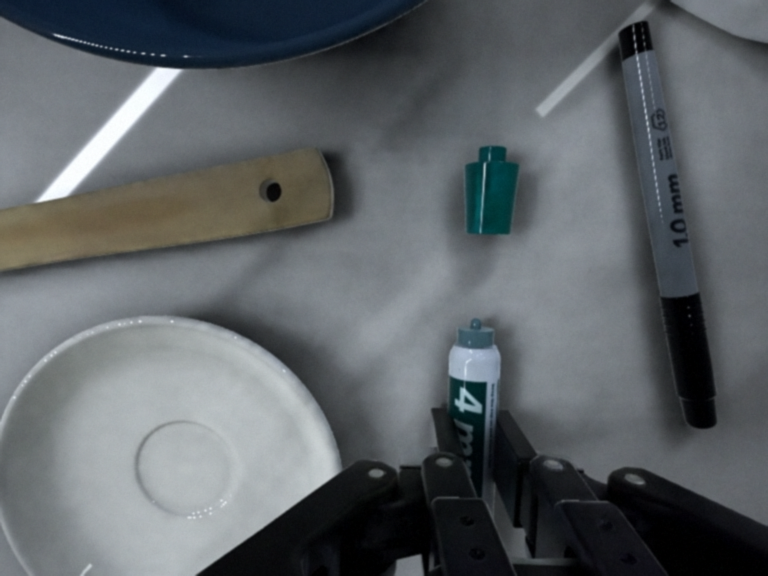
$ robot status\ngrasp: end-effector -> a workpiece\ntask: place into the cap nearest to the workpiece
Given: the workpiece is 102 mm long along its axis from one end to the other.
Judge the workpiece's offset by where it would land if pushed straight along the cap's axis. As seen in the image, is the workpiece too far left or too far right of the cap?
Too far left
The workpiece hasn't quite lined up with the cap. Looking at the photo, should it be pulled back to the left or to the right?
It should be pulled back to the right.
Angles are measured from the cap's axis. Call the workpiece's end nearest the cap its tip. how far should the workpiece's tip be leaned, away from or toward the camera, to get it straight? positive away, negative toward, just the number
-3°
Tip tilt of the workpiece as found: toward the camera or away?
As found, the tip is tilted 3° away from the camera.
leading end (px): (476, 318)
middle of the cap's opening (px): (487, 234)
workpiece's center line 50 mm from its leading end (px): (470, 457)
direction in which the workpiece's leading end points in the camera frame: [0.02, -1.00, -0.08]
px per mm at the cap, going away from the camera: 0.0
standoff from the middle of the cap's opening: 29 mm
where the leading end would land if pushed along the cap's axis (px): (480, 233)
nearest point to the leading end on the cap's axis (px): (483, 318)
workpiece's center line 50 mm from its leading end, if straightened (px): (469, 454)
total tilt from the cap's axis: 3°
